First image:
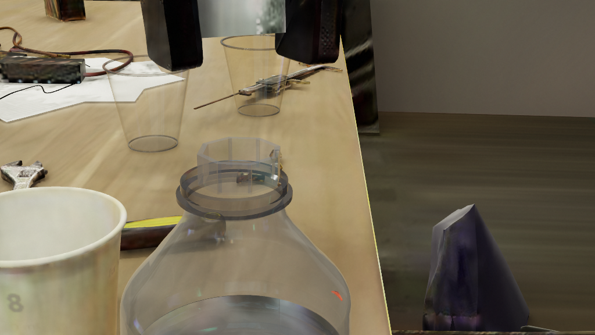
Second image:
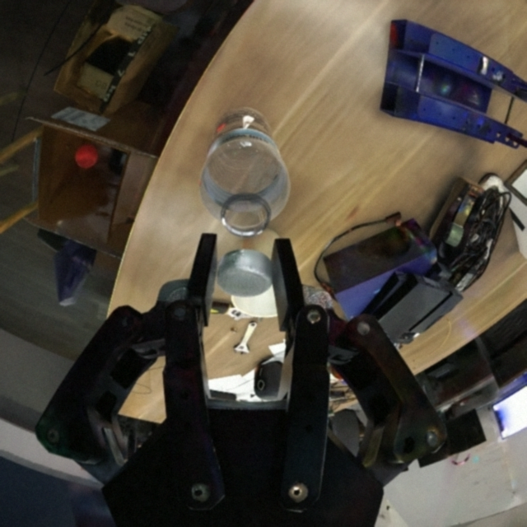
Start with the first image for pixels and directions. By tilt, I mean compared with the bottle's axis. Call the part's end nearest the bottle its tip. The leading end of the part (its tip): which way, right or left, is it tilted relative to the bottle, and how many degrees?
Right, 4°
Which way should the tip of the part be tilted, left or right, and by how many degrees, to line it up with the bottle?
Left, 4 degrees
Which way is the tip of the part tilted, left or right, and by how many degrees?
Right, 4 degrees
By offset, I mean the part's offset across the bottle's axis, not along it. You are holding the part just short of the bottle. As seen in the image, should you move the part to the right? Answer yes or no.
Yes
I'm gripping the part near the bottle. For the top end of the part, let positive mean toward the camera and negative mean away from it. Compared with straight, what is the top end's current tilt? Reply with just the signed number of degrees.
-11
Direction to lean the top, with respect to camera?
Toward the camera.
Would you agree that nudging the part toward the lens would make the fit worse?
No
